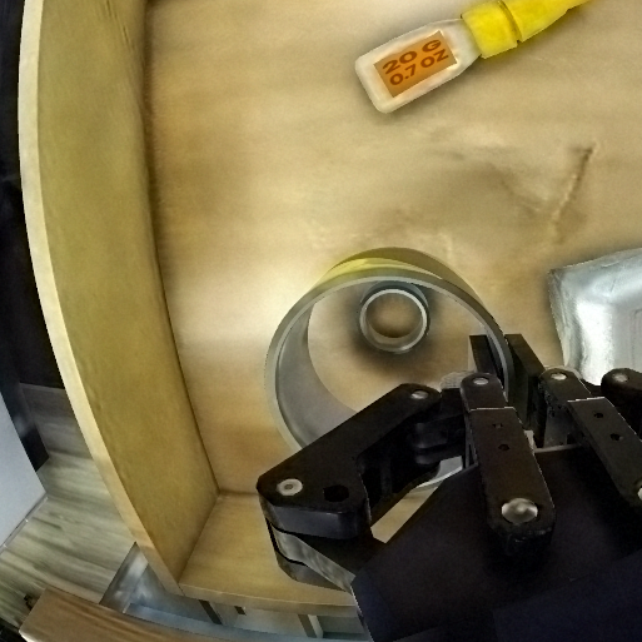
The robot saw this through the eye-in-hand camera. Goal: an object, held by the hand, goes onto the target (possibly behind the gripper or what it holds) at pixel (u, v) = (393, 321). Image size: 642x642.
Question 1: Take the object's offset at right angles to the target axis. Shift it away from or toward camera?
Toward

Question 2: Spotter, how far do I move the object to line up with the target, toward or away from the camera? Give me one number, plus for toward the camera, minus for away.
+6 mm

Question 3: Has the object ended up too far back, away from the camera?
Yes

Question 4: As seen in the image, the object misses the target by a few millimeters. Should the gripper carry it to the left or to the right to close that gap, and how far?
To the left, 1 mm

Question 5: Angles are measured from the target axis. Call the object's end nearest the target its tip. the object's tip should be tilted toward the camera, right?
yes

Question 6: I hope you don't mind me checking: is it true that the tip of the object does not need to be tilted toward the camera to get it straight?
No
